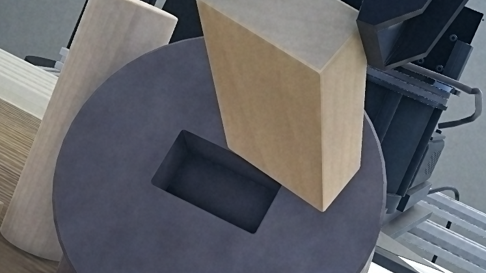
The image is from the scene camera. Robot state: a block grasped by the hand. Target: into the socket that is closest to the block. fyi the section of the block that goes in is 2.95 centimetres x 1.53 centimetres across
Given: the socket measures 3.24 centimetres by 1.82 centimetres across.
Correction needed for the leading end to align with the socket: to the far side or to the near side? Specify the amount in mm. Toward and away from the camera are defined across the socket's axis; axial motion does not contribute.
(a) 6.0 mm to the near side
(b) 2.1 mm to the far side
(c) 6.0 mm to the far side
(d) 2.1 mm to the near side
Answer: c

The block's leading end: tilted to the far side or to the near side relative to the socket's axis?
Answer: near side

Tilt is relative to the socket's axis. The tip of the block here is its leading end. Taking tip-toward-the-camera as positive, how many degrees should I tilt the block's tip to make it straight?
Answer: -4.9 degrees

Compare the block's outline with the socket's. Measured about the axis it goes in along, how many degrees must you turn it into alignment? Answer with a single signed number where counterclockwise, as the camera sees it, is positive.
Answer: +10.4 degrees

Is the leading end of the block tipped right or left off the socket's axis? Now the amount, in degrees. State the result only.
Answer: right, 0.8°

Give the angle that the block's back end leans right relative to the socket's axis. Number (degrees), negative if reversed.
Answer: -0.8

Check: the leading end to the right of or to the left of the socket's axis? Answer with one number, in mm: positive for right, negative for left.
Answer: +20.1

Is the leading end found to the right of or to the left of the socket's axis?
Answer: right

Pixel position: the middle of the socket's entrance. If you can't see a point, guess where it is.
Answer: (217,180)

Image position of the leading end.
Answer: (293,158)

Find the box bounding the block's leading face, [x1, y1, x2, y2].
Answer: [226, 105, 361, 214]

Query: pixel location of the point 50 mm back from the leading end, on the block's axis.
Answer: (284,40)

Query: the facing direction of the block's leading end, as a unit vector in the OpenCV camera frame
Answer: [0.09, 0.45, 0.89]

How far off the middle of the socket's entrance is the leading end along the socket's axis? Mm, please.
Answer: 23.6 mm

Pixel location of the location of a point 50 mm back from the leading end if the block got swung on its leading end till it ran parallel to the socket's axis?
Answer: (291,58)

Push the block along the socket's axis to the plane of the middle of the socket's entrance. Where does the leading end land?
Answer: (293,191)
